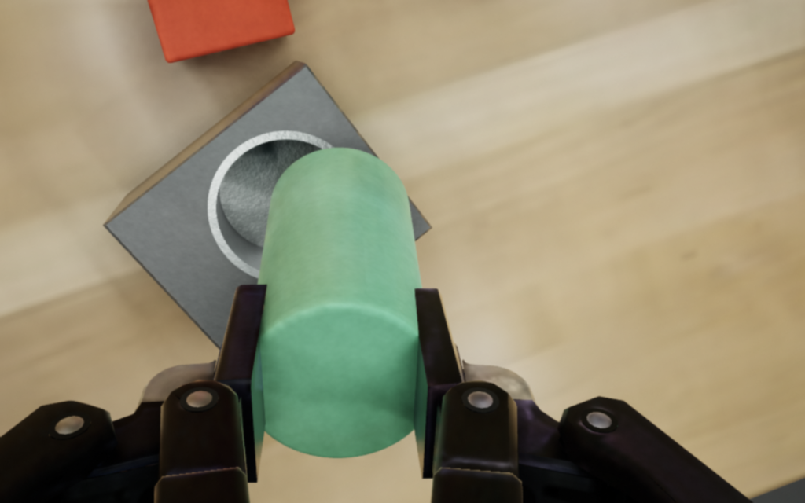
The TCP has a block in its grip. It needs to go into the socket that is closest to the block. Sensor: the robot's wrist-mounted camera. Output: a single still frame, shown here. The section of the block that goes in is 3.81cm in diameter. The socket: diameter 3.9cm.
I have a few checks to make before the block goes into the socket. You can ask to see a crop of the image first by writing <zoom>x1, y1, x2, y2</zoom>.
<zoom>80, 30, 540, 490</zoom>
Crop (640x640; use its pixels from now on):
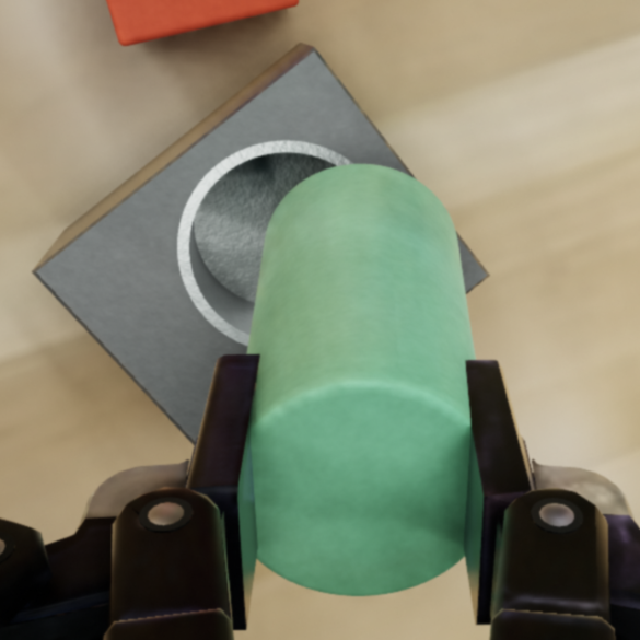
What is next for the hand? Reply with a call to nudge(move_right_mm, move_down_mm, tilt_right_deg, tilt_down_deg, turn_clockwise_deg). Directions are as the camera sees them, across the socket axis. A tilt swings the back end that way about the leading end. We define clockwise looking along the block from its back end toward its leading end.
nudge(-14.1, 0.5, 7, -16, 0)
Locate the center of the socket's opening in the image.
(288, 249)
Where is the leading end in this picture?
(361, 250)
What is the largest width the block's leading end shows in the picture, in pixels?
193
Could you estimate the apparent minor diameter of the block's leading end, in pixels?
170
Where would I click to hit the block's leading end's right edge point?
(458, 252)
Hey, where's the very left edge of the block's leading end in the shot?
(264, 249)
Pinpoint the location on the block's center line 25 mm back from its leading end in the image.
(361, 316)
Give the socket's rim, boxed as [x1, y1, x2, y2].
[189, 152, 383, 341]
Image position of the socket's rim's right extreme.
(384, 245)
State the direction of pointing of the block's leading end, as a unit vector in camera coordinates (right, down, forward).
[-0.06, -0.51, 0.86]
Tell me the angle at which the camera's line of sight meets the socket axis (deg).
12
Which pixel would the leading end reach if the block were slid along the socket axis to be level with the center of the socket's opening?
(358, 244)
